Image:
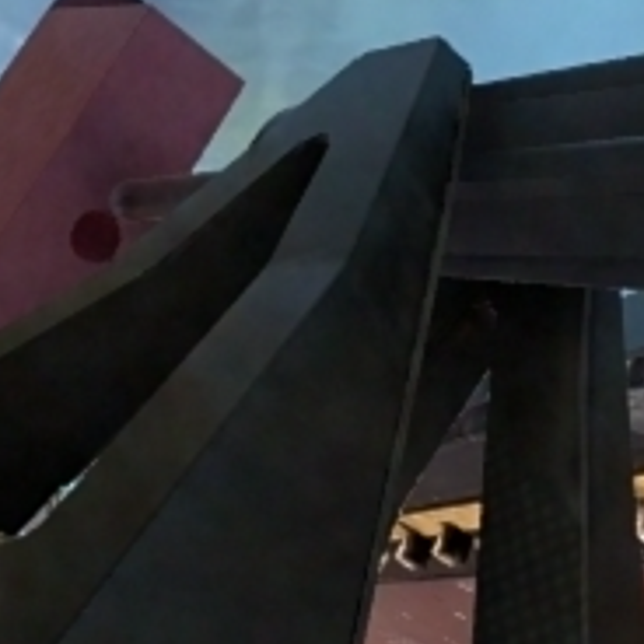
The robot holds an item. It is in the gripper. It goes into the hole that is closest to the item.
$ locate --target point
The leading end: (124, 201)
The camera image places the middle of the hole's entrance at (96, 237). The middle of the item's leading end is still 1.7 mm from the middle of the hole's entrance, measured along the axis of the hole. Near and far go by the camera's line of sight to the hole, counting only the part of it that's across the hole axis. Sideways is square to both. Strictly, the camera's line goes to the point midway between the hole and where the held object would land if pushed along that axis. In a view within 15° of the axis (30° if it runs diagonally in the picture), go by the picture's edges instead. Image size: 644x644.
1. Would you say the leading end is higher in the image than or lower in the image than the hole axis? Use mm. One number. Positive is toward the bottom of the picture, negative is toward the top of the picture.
-6.7
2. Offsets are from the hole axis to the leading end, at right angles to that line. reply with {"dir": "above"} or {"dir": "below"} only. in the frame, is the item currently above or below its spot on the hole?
{"dir": "above"}
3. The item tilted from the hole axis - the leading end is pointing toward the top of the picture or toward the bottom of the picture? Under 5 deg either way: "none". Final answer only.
down
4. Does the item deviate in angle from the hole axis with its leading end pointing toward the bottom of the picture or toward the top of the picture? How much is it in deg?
8 deg down
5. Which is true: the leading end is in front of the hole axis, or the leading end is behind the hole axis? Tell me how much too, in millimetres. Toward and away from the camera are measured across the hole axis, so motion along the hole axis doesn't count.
1.8 mm behind
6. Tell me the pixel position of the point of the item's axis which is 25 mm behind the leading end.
(199, 197)
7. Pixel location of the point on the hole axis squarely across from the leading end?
(100, 238)
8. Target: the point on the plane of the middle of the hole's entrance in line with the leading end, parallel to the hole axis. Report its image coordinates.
(119, 199)
